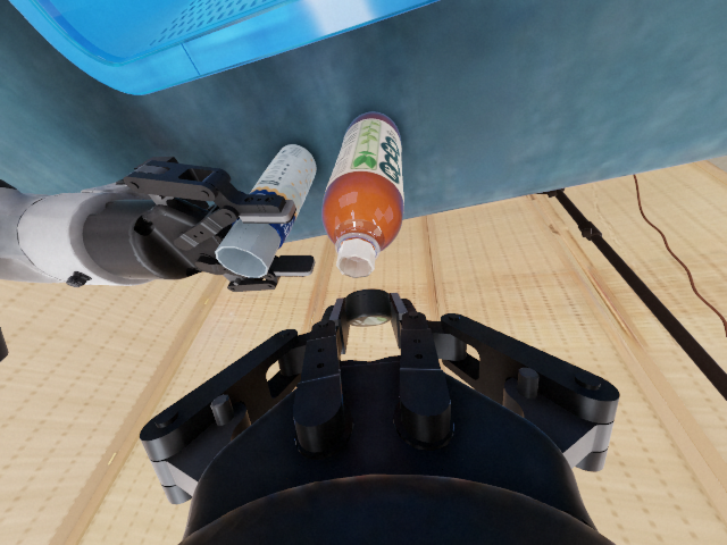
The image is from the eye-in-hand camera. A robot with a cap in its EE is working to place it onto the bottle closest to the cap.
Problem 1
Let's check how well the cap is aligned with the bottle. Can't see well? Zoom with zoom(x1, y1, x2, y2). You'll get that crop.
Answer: zoom(310, 260, 440, 390)
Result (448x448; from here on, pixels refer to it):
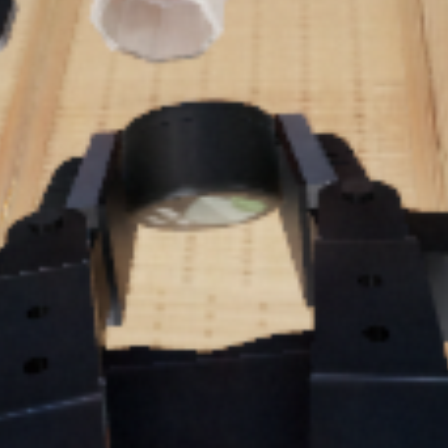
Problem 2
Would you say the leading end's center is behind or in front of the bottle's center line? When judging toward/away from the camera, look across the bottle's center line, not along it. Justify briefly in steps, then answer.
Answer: Leading end at (197, 129), bottle at (156, 25)
Gap along the axis ≈ 11.2 mm
Pushed straight on, it lands at (201, 83)
Its miss has a component of 51.6 px away from the viewer
Scale that way ≈ 2.92 px/mm
Offset = 51.6 / 2.92 = 17.7 mm
Answer: behind
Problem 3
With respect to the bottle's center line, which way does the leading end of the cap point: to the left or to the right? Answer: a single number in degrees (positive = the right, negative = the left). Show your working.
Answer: Leading end at (197, 129)
10 mm back along its center line: (202, 177)
If it were straight, that would be at (193, 174)
The difference has a component of 9.5 px to the right
At about 5.18 px/mm, that's 9.5 / 5.18 = 1.8 mm
Its tail end leans asin(1.8 / 10) = 10° that way, so its leading end points to the left
Answer: -10
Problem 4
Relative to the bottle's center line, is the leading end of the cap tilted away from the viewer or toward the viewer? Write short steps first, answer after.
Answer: Leading end at (197, 129)
10 mm back along its center line: (202, 177)
If it were straight, that would be at (193, 174)
The difference has a component of 3.5 px away from the viewer
At about 2.37 px/mm, that's 3.5 / 2.37 = 1.5 mm
Its tail end leans asin(1.5 / 10) = 9° that way, so its leading end points toward the viewer
Answer: toward
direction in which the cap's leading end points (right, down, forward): [-0.09, -0.88, 0.46]
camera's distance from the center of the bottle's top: 14.0 cm
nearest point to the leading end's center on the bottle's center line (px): (149, 74)
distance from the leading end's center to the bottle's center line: 20.4 mm
